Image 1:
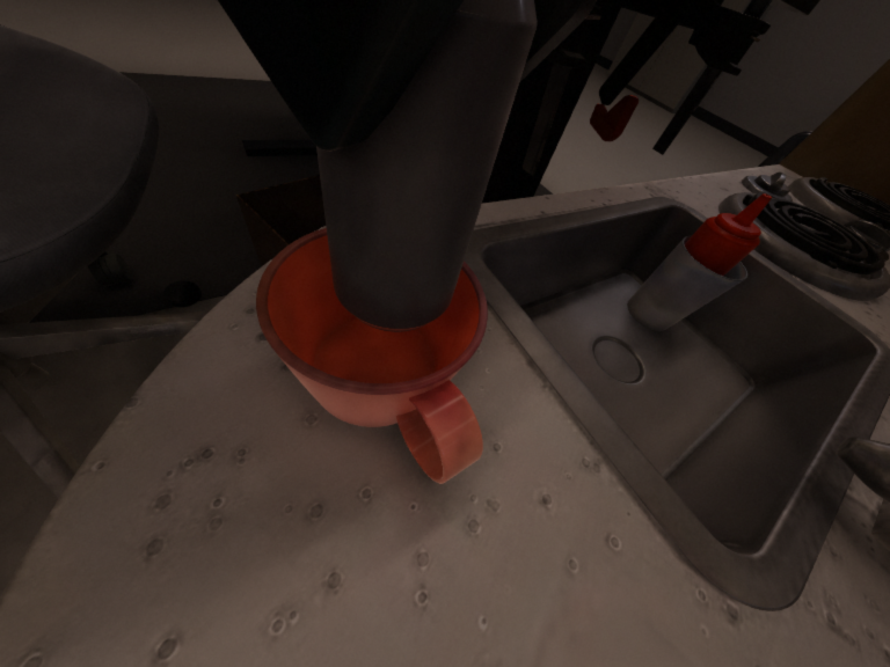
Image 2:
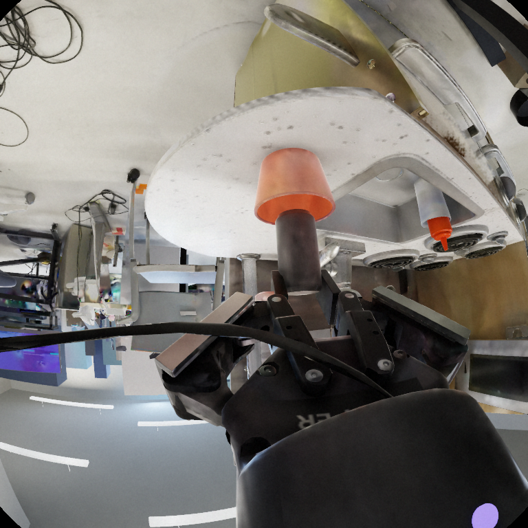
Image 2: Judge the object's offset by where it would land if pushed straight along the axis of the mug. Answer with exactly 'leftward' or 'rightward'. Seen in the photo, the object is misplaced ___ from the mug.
leftward
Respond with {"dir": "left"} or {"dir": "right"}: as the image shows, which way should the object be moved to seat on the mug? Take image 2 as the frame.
{"dir": "right"}
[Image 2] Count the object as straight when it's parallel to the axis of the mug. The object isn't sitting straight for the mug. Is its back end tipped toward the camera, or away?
Toward
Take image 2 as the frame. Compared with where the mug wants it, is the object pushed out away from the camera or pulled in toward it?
Pushed out
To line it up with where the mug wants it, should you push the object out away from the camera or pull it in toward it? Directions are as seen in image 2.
Pull in
